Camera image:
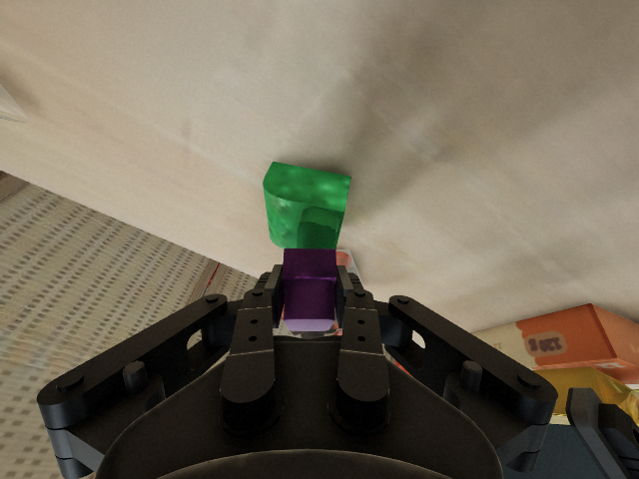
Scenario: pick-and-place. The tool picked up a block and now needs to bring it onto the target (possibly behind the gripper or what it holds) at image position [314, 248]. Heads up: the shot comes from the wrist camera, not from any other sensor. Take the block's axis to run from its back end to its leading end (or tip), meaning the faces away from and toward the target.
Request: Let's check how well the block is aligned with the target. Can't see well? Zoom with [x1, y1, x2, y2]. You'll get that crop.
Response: [240, 190, 440, 390]
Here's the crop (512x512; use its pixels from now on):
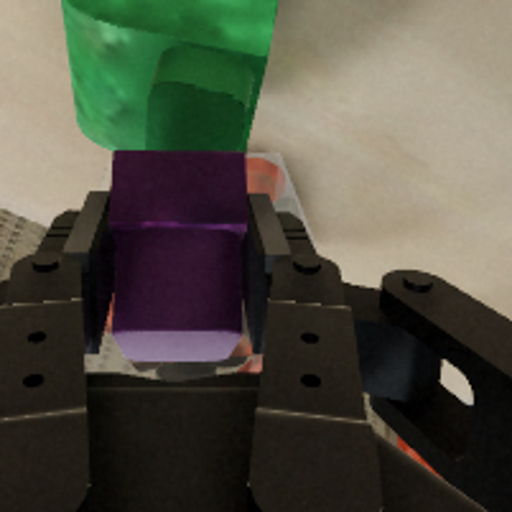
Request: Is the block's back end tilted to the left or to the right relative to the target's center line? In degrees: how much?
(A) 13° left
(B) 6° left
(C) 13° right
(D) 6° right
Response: C
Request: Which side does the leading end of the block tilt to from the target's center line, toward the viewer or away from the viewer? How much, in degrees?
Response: Toward, 10°
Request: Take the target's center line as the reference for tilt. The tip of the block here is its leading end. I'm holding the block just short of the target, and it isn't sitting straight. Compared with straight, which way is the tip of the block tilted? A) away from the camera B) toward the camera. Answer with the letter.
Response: B
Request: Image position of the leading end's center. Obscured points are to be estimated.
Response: [179, 197]
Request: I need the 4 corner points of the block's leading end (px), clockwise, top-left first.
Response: [112, 149], [246, 150], [226, 231], [130, 230]
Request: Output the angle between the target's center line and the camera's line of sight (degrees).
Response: 56°
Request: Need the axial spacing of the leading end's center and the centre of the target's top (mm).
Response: 17.4 mm
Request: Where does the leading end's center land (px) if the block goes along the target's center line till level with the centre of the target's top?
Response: [191, 146]
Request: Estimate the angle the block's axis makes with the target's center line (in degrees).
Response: 16°
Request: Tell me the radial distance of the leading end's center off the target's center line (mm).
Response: 2.7 mm
